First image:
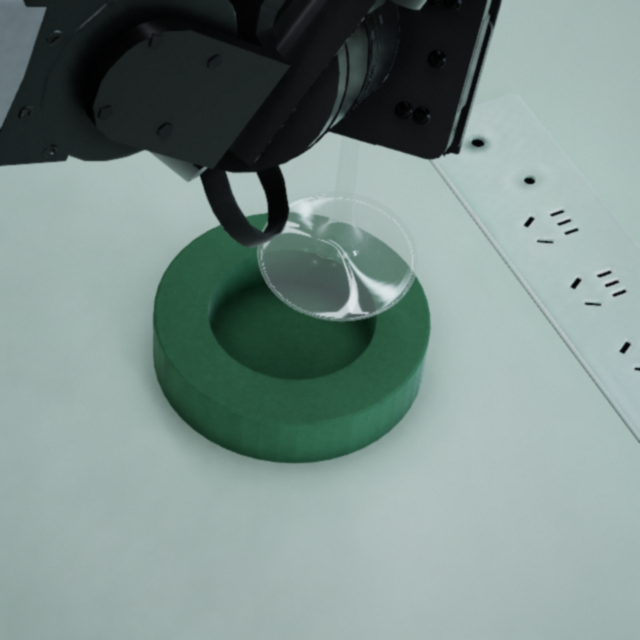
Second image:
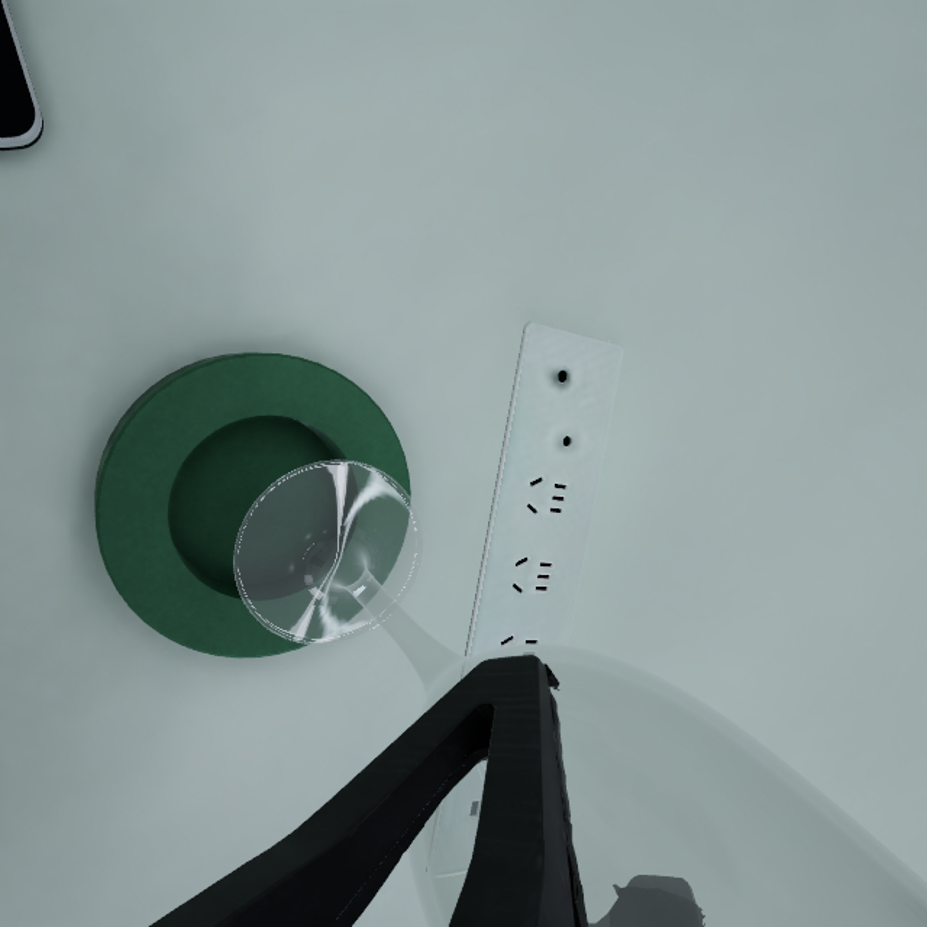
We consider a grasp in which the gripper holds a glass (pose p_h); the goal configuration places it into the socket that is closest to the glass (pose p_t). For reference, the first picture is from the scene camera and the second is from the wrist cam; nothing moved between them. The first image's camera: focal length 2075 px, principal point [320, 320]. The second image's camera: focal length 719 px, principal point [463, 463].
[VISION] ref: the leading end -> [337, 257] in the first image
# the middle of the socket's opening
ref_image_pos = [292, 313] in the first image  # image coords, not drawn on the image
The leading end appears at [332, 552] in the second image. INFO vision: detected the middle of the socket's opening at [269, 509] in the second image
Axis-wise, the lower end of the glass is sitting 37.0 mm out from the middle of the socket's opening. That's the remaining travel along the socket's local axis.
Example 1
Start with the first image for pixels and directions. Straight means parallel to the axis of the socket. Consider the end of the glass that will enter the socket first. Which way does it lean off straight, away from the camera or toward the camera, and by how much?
Away from the camera, 4°
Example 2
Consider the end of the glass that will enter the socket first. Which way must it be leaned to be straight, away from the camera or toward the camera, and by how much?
Toward the camera, 4°
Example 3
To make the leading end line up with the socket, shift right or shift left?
Left
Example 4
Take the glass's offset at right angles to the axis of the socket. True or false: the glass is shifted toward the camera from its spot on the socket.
False
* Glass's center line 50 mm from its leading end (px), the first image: [346, 181]
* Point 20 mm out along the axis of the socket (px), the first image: [295, 283]
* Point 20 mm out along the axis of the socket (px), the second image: [281, 519]
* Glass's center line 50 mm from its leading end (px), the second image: [376, 603]
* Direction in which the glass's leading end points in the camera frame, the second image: [-0.43, -0.19, 0.89]
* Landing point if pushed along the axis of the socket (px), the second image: [304, 530]
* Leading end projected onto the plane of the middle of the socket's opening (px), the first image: [331, 313]
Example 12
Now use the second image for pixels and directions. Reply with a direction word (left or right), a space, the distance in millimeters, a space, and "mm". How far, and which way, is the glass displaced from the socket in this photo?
right 14 mm
